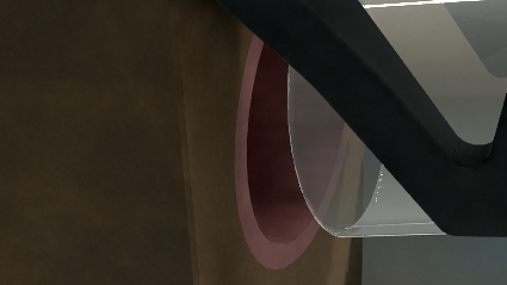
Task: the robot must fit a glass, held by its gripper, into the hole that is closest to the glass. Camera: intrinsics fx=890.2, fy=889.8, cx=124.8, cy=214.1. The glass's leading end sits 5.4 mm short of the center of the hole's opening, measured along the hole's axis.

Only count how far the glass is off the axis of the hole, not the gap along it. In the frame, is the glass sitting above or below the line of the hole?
Above
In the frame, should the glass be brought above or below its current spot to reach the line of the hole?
Below
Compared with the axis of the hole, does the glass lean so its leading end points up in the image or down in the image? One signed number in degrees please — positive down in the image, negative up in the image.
9
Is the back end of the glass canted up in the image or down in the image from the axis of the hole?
up
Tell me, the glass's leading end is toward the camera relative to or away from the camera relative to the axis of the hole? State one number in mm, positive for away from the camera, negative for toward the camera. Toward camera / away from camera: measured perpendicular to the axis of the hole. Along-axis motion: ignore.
4.3
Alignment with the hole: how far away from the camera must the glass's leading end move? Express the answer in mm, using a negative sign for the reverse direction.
-4.3
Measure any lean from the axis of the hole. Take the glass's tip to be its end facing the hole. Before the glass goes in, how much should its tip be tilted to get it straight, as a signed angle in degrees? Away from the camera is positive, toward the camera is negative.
-4°
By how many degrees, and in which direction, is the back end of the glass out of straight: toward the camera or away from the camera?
4°, toward the camera
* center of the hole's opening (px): (303, 111)
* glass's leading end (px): (342, 105)
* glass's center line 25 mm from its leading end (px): (487, 97)
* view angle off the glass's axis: 68 degrees
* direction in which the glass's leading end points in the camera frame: [-0.81, -0.02, 0.58]
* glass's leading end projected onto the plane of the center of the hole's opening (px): (313, 101)
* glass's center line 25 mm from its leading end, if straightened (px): (488, 121)
